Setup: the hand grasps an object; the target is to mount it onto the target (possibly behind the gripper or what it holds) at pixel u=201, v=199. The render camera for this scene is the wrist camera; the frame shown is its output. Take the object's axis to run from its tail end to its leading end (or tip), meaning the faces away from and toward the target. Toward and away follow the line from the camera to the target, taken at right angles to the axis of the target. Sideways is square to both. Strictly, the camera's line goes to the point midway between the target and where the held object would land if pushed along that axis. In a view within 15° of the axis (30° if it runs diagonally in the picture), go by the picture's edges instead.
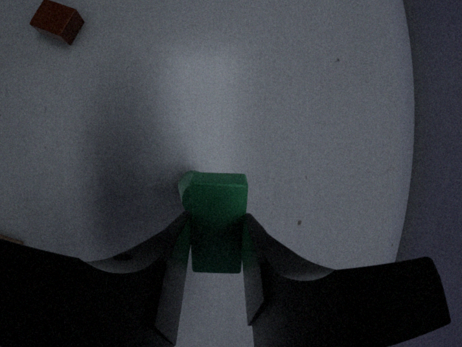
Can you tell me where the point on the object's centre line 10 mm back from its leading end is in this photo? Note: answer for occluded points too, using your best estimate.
(217, 228)

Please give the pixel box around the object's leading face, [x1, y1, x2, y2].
[192, 171, 246, 258]

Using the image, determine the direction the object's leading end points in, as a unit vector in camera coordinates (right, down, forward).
[0.01, -0.33, 0.94]

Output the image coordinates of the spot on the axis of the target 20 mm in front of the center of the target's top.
(205, 206)

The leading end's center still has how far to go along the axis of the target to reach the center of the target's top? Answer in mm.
Hard to tell from this far: roughly 35 to 57 mm. A closer look would help.

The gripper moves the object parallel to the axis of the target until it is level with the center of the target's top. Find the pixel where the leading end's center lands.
(204, 197)

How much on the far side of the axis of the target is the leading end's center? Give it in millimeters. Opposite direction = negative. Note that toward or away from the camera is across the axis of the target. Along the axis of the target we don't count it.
0

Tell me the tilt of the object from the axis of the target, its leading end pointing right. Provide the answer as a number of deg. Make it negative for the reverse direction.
18

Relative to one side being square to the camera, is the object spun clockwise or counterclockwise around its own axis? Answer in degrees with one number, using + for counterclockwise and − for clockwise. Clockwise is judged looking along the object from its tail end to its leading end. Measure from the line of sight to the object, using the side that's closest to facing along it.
1

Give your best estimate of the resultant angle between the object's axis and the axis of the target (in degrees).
18

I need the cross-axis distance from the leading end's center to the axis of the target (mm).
3
